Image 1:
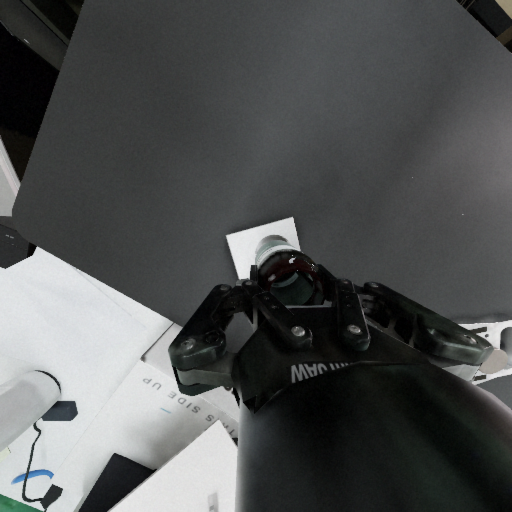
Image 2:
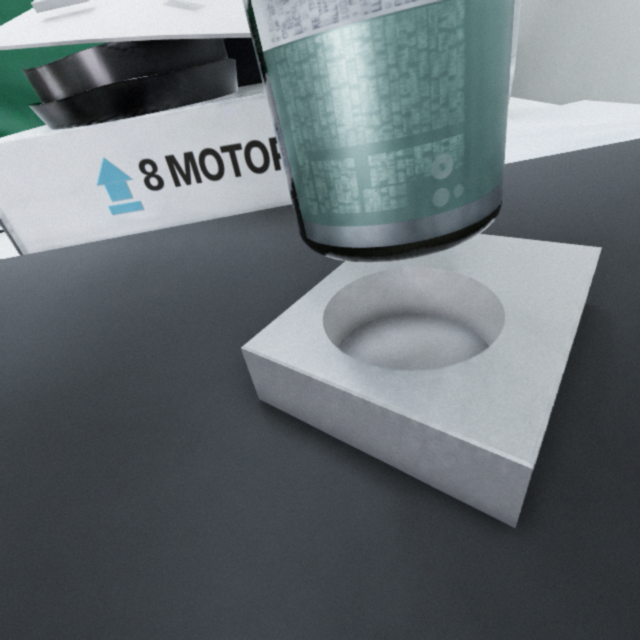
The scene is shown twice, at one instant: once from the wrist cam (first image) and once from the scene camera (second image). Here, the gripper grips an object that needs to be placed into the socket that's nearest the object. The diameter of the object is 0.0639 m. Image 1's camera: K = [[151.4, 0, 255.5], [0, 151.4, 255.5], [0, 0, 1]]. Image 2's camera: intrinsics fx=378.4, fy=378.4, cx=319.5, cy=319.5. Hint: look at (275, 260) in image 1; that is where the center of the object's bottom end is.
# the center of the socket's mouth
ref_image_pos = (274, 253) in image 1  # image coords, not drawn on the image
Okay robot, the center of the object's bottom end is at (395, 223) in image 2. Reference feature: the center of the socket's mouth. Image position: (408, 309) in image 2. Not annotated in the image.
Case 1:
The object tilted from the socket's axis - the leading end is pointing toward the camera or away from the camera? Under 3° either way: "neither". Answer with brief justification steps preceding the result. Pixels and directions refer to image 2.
If it were straight, the object would be seen about 68° from end-on
It's seen about 69° from end-on
Its tail end leans 69 - 68 = 1° away from the camera, so its leading end points toward the camera
Final answer: neither

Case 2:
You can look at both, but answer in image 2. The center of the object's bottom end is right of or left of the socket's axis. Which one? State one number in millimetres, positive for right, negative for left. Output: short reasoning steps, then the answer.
Leading end at (395, 223), socket at (408, 309)
Gap along the axis ≈ 32.2 mm
Pushed straight in, it lands at (398, 303)
Its miss has a component of 9.7 px left
Scale that way ≈ 2.71 px/mm
Offset = 9.7 / 2.71 = 3.6 mm
Final answer: -3.6

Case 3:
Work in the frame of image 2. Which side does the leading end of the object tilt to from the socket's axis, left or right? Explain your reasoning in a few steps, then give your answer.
Leading end at (395, 223)
50 mm back along its center line: (377, 41)
If it were straight, that would be at (387, 39)
The difference has a component of 10.3 px left
At about 3.96 px/mm, that's 10.3 / 3.96 = 2.6 mm
Its tail end leans asin(2.6 / 50) = 3° that way, so its leading end points right
Final answer: Right

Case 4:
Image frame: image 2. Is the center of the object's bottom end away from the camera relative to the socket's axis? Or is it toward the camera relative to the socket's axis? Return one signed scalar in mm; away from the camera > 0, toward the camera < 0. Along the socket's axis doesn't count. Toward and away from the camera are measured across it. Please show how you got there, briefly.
Leading end at (395, 223), socket at (408, 309)
Gap along the axis ≈ 32.2 mm
Pushed straight in, it lands at (398, 303)
Its miss has a component of 6.5 px away from the camera
Scale that way ≈ 1.5 px/mm
Offset = 6.5 / 1.5 = 4.3 mm
Final answer: 4.3
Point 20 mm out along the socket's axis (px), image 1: (275, 255)
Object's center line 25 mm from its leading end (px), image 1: (278, 265)
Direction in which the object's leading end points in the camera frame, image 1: [-0.01, -0.23, 0.97]
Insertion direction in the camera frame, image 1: [0.00, -0.17, 0.98]
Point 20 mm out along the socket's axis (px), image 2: (407, 261)
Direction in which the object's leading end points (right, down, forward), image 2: [0.20, 0.81, 0.54]
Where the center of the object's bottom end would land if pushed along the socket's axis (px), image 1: (273, 256)
